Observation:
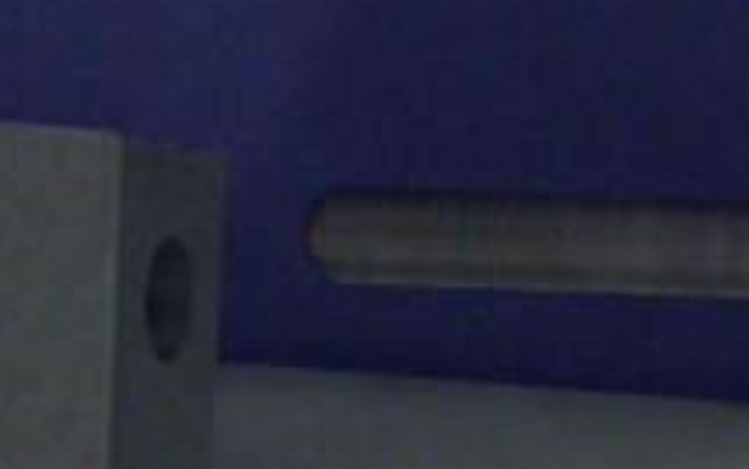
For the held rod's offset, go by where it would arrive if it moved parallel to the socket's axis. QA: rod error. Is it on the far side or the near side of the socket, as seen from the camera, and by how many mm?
Near side, 2.4 mm
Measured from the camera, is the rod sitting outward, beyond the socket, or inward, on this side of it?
Inward
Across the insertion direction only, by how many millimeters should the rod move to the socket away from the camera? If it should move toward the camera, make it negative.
+2.4 mm
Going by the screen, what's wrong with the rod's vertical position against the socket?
It's high
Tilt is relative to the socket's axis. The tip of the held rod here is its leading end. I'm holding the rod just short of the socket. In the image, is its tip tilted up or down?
Down
